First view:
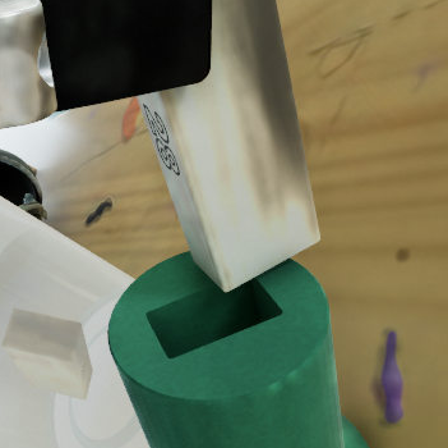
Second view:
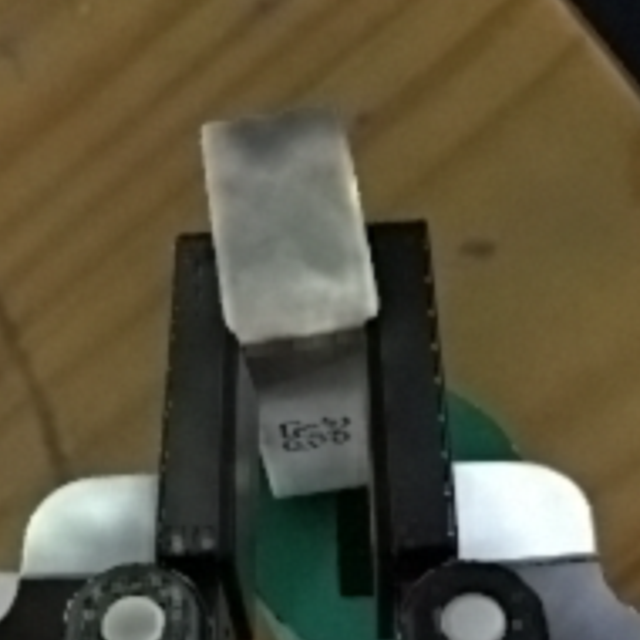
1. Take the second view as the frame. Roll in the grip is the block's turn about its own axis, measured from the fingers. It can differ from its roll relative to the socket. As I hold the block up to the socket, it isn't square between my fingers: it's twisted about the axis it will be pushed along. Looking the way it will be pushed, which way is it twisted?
Counterclockwise
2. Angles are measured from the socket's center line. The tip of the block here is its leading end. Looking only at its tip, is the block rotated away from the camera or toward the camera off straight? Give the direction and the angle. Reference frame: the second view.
Away from the camera, 3°
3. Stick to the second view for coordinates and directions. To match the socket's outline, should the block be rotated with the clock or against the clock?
with
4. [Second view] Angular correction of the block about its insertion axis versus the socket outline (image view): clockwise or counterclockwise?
clockwise
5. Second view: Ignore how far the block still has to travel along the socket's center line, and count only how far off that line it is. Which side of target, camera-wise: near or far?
Far.
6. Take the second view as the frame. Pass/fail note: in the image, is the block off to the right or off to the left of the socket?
Off to the left
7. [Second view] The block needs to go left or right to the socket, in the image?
Right
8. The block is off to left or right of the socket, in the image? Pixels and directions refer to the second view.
Left
